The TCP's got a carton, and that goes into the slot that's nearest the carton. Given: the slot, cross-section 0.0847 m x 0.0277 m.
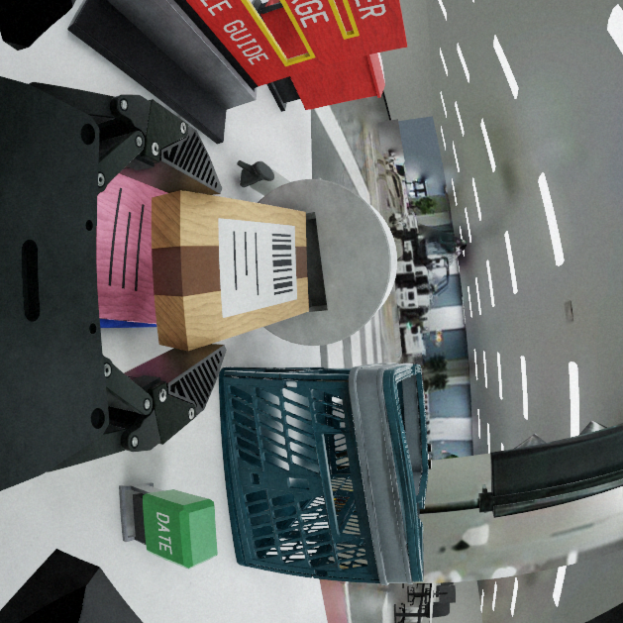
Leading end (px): [293, 262]
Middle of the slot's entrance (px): [305, 263]
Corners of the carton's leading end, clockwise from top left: [279, 214], [305, 211], [309, 311], [282, 310]
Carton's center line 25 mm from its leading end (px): [277, 263]
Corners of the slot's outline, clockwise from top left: [285, 217], [315, 211], [327, 310], [297, 313]
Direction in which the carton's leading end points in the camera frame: [0.36, -0.06, 0.93]
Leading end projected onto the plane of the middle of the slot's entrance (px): [295, 261]
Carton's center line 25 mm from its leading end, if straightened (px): [281, 263]
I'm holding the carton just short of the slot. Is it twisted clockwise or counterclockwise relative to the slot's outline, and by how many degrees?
Clockwise, 5.8 degrees.
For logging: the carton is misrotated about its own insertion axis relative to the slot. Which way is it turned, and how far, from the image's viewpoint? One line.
clockwise 5.8 degrees
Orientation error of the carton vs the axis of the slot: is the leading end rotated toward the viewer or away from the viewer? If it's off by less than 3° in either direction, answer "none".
Toward
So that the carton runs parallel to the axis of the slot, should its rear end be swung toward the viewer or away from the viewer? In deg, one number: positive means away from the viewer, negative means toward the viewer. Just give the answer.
-9.1
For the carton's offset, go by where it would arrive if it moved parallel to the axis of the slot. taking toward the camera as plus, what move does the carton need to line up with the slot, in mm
+9.7 mm
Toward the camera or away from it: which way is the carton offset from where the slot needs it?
Away
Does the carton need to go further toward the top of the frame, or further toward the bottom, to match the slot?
Further toward the bottom
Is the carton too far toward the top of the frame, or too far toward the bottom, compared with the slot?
Too far toward the top
